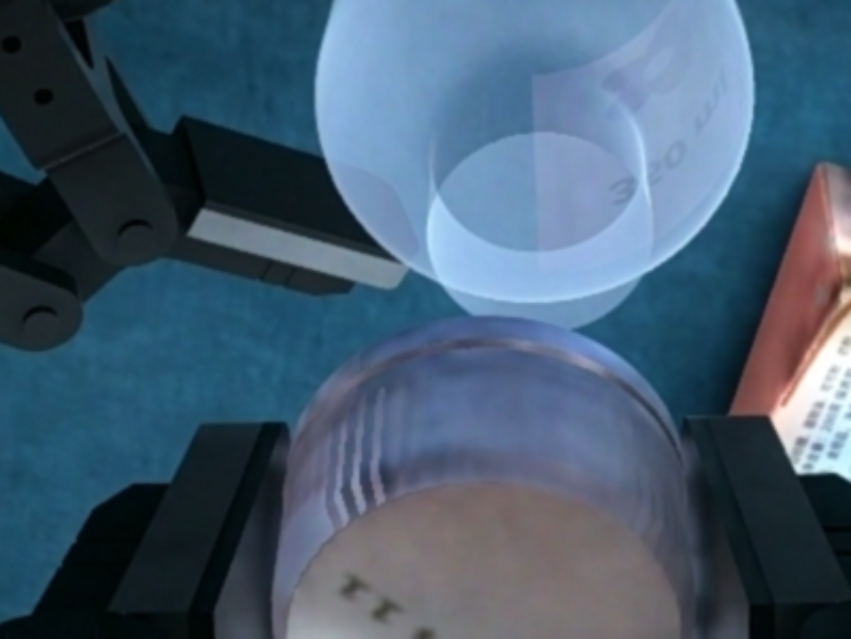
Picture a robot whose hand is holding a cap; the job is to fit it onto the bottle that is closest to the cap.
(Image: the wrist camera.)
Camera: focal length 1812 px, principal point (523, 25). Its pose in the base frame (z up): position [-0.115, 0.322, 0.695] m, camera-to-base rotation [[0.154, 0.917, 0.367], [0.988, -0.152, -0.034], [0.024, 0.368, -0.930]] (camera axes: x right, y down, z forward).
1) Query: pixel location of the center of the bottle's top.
(540, 235)
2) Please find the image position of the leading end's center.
(485, 480)
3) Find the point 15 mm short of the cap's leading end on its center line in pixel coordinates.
(486, 610)
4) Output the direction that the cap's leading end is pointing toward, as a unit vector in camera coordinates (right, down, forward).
[-0.02, -0.43, 0.90]
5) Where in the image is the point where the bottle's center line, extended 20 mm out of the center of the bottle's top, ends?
(546, 330)
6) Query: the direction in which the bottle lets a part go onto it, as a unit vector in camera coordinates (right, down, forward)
[-0.02, -0.37, 0.93]
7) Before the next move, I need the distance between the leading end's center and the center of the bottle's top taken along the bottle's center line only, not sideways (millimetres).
51.5 mm
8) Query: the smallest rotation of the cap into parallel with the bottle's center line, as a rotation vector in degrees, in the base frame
[-1, -4, 0]
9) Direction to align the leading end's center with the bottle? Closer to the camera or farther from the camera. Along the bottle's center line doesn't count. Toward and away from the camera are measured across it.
Farther
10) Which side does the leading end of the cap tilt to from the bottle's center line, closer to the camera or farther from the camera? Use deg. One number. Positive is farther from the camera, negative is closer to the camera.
-4
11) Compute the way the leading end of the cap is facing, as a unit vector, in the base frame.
[-0.07, 0.01, -1.00]
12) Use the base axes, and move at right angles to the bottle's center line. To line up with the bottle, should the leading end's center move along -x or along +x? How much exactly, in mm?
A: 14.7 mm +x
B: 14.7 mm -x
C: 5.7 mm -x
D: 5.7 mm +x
D
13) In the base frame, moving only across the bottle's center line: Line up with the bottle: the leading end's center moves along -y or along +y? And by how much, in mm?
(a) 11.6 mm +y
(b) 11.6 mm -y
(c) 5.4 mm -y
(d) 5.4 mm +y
d
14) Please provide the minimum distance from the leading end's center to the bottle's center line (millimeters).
7.9 mm
